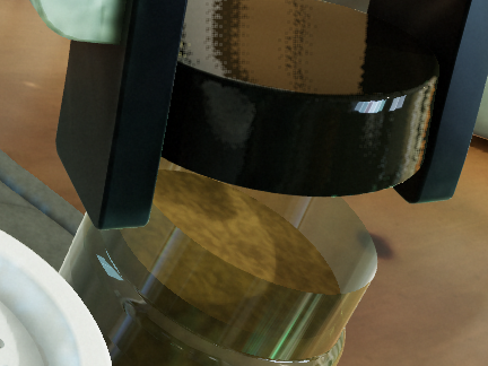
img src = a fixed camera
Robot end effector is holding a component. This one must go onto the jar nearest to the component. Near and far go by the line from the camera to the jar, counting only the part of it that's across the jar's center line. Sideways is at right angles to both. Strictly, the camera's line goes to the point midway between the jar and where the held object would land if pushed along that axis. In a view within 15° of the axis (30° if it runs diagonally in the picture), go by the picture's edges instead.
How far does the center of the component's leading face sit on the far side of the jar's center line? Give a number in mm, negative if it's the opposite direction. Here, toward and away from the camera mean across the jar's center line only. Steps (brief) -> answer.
Leading end at (269, 123), jar at (228, 246)
Gap along the axis ≈ 20.6 mm
Pushed straight on, it lands at (211, 236)
Its miss has a component of 0.7 px to the far side
Scale that way ≈ 3.29 px/mm
Offset = 0.7 / 3.29 = 0.2 mm
So: 0.2
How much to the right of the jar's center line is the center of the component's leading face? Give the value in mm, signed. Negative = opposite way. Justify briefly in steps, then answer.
Leading end at (269, 123), jar at (228, 246)
Gap along the axis ≈ 20.6 mm
Pushed straight on, it lands at (211, 236)
Its miss has a component of 19.2 px left
Scale that way ≈ 6.8 px/mm
Offset = 19.2 / 6.8 = 2.8 mm
So: -2.8
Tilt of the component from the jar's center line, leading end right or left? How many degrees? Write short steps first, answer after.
Leading end at (269, 123)
10 mm back along its center line: (278, 58)
If it were straight, that would be at (298, 65)
The difference has a component of 20.7 px left
At about 7.13 px/mm, that's 20.7 / 7.13 = 2.9 mm
Its top leans asin(2.9 / 10) = 17° that way, so its leading end points right
So: 17° right
